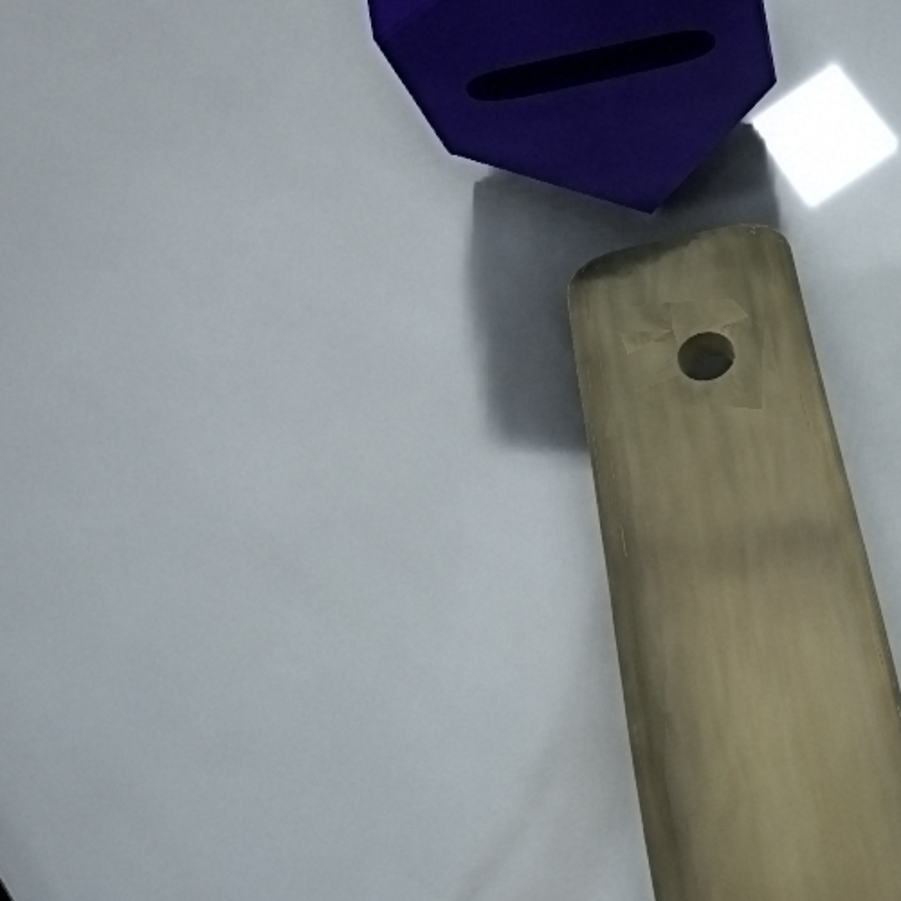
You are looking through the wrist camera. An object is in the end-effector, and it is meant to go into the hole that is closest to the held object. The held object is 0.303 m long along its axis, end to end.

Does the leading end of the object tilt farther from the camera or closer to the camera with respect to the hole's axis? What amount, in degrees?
farther, 15°

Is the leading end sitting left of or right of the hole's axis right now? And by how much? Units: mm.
right, 5.2 mm

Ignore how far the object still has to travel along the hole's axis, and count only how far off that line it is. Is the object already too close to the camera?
No

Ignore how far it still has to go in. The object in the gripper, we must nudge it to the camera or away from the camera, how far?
To the camera, 13.9 mm.
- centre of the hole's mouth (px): (591, 66)
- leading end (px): (675, 251)
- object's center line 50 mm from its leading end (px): (748, 630)
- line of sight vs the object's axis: 49°
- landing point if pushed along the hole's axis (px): (650, 126)
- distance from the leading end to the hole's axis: 14.8 mm
